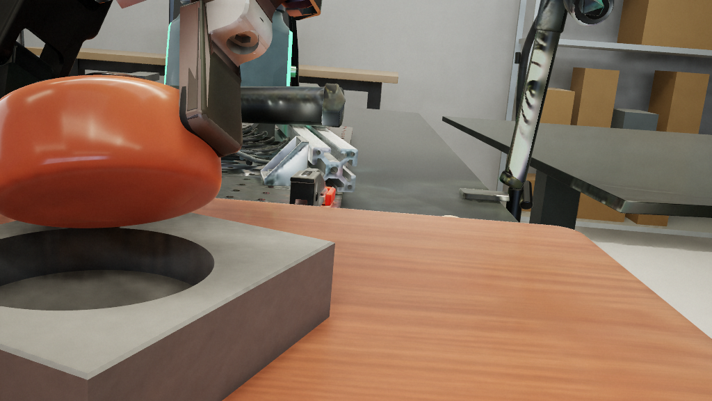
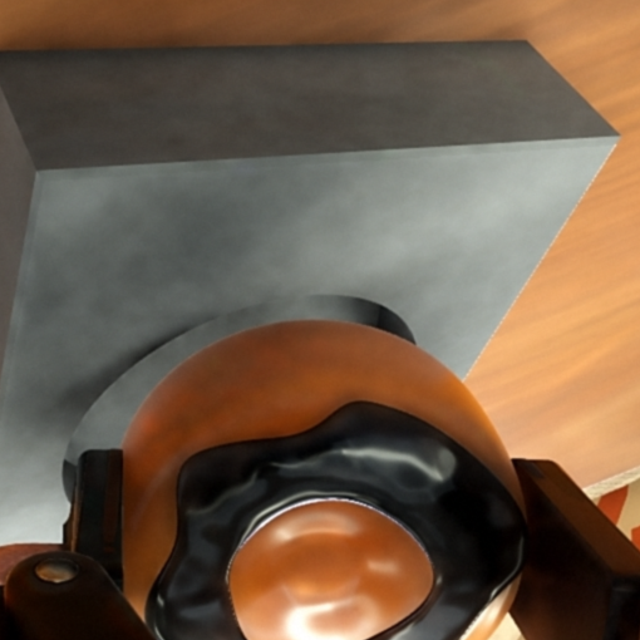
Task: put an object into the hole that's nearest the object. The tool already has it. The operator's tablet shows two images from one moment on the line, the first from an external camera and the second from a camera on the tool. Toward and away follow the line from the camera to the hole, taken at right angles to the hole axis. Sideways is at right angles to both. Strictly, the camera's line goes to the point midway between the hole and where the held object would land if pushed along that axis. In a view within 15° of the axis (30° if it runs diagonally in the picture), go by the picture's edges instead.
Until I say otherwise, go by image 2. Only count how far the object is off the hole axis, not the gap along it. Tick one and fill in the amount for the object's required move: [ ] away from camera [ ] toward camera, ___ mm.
Away from camera, 4.3 mm

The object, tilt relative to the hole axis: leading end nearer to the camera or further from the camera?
further

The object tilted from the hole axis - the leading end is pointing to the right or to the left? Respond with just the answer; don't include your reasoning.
right

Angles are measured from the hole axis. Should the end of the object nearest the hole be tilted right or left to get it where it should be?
left
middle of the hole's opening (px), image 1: (88, 261)
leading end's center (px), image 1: (110, 202)
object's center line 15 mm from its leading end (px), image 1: (107, 149)
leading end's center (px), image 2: (299, 479)
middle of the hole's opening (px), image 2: (243, 429)
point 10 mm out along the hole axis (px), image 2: (266, 476)
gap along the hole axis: 15.3 mm
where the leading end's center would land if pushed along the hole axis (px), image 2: (261, 405)
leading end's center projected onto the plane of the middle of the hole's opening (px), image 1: (110, 257)

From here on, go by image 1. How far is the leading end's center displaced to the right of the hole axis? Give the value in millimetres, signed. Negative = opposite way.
+5.3
